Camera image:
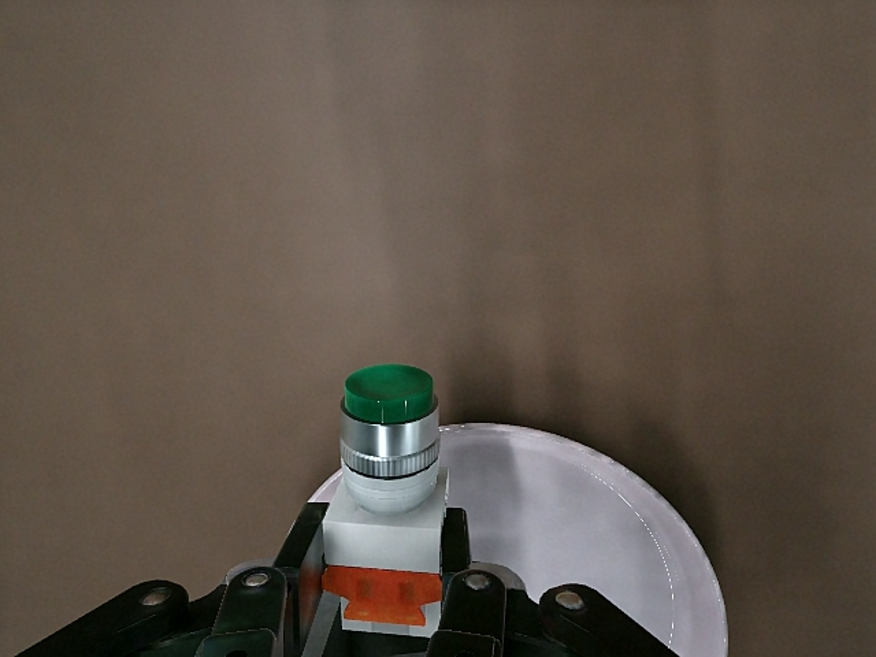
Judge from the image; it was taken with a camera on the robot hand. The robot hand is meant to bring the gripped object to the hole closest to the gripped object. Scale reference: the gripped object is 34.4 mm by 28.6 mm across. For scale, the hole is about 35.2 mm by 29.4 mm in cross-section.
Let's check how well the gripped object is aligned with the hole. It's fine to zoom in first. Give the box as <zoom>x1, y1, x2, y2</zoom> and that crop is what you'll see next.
<zoom>180, 157, 680, 657</zoom>
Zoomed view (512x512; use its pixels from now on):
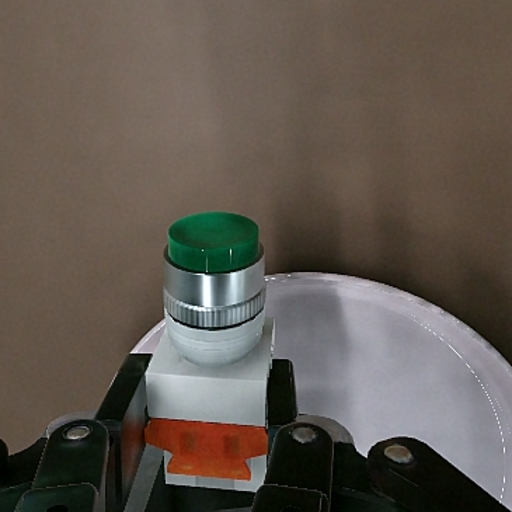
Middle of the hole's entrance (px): (205, 477)
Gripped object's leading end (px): (218, 474)
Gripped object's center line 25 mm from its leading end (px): (216, 408)
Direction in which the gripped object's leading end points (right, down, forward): [-0.01, 0.94, 0.33]
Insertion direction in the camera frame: [0.16, 0.97, 0.17]
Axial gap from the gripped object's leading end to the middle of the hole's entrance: 11.0 mm
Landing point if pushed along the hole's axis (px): (224, 505)
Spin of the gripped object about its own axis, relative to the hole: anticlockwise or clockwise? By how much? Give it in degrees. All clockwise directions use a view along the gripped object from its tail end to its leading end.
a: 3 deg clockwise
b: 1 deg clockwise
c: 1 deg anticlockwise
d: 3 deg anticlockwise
a
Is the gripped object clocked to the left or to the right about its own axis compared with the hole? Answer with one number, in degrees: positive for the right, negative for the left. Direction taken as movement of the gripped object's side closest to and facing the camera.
-3
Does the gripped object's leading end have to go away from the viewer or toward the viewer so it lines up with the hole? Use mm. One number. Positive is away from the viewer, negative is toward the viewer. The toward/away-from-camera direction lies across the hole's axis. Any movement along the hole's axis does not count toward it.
+14.7
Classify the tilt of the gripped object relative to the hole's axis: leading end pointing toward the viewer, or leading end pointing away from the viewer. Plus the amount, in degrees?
11 deg away
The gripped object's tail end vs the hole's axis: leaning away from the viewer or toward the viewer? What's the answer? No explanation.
Toward
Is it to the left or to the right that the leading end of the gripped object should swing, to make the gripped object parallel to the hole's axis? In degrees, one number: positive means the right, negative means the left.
+7
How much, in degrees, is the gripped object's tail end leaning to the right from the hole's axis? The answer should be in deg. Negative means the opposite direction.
+7
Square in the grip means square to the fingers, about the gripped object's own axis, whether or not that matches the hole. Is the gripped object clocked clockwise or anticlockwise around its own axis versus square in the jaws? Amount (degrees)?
6 deg clockwise
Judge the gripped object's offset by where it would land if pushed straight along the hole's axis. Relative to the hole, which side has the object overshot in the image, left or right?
Right
